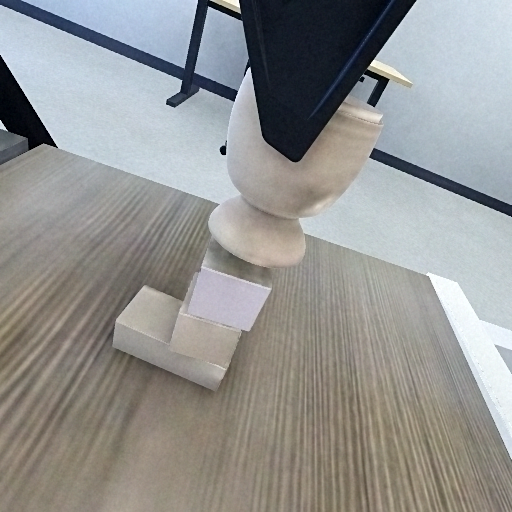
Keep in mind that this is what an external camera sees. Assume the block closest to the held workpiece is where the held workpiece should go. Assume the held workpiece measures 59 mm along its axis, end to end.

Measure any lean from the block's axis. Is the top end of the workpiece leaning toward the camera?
No
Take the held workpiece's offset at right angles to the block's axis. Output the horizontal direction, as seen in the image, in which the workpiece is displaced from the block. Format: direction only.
right
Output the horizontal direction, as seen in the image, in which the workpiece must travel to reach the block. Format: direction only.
left
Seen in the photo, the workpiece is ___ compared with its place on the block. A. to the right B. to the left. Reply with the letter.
A
